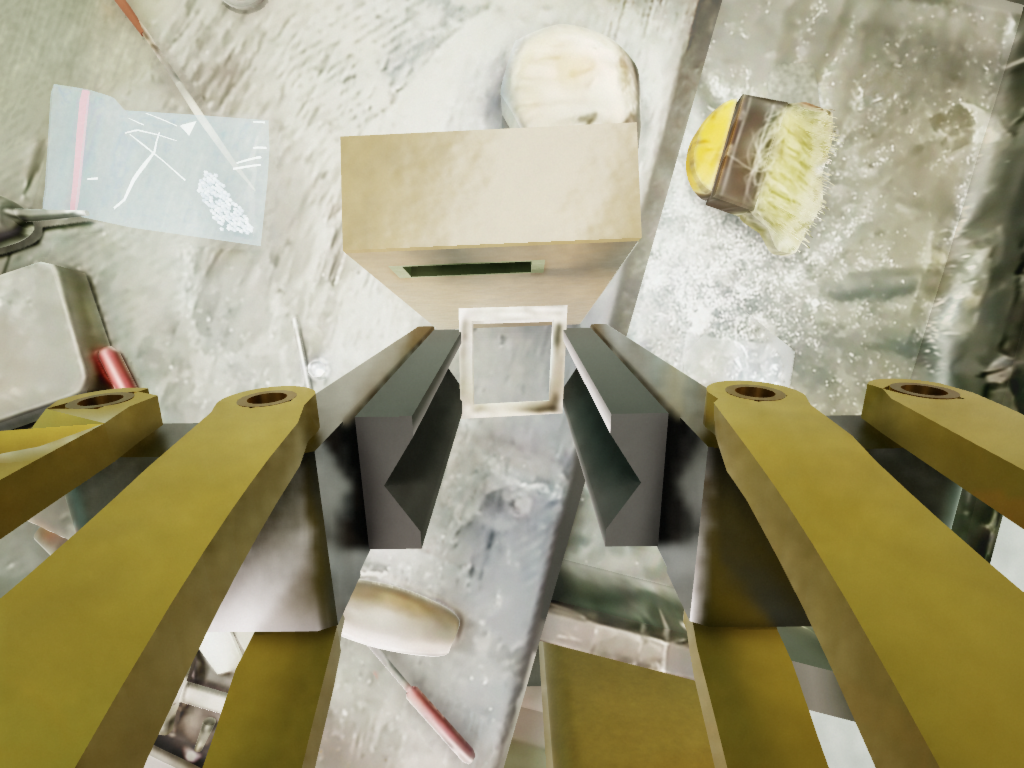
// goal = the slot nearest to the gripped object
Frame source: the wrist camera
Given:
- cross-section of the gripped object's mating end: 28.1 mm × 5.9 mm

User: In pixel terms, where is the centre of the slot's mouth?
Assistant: [468, 269]
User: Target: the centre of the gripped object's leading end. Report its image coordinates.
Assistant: [512, 308]
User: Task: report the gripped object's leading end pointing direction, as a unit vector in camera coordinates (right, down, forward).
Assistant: [-0.03, -1.00, 0.00]
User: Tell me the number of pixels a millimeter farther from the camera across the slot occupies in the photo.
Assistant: 1.1
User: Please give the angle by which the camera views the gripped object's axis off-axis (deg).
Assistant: 81
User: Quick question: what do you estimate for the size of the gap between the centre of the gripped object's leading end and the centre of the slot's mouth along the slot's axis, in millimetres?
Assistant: 9.9
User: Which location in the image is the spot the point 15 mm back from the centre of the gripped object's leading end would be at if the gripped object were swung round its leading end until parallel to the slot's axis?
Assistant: [514, 365]
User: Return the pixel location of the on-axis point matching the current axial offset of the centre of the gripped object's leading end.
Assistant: [470, 307]
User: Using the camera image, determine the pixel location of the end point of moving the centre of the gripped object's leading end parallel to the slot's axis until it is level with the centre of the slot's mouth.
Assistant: [511, 271]
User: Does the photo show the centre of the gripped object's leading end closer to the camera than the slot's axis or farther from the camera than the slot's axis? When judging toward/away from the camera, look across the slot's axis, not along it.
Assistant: farther
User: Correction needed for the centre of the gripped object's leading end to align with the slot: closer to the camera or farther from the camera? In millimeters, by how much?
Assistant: 2.5 mm closer
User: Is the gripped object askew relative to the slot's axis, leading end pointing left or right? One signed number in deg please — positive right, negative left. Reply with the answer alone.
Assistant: 0
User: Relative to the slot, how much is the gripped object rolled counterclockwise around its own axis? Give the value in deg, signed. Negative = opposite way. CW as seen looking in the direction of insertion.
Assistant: -2
